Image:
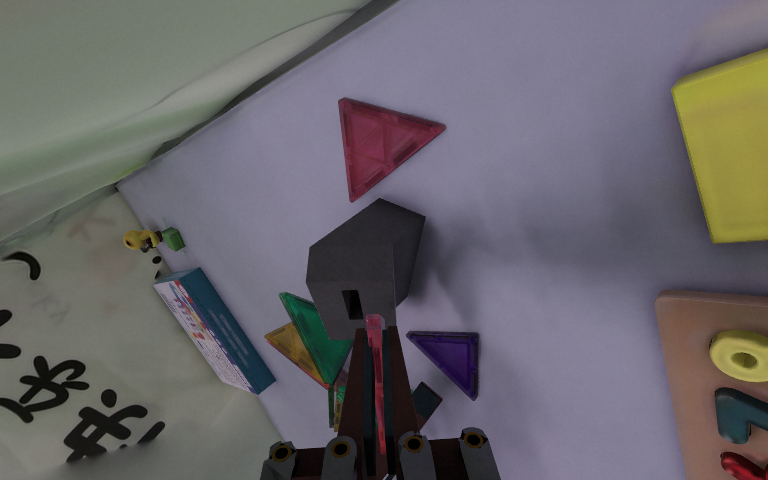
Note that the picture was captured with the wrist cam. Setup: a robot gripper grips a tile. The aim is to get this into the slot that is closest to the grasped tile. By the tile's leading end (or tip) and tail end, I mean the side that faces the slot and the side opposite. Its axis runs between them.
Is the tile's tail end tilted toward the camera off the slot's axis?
yes

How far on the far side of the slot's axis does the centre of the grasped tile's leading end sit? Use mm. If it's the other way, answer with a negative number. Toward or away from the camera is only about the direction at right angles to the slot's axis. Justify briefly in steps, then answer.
Leading end at [379, 319], slot at [353, 305]
Gap along the axis ≈ 9.8 mm
Pushed straight in, it lands at [379, 304]
Its miss has a component of 2.1 px toward the camera
Scale that way ≈ 0.73 px/mm
Offset = 2.1 / 0.73 = 2.9 mm
Answer: -2.9

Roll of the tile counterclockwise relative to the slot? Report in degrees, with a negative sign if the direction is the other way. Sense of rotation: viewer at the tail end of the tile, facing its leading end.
0

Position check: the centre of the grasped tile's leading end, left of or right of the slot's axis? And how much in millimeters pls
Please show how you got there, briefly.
Leading end at [379, 319], slot at [353, 305]
Gap along the axis ≈ 9.8 mm
Pushed straight in, it lands at [379, 304]
Its miss has a component of 26.0 px right
Scale that way ≈ 1.67 px/mm
Offset = 26.0 / 1.67 = 15.6 mm
Answer: right, 15.6 mm
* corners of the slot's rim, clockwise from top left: [341, 290], [357, 289], [364, 319], [349, 319]
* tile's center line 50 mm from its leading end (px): [380, 391]
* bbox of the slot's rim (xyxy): [341, 289, 364, 319]
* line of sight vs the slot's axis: 64°
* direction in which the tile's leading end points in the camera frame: [-0.02, -0.54, 0.84]
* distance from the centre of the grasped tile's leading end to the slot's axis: 15.8 mm
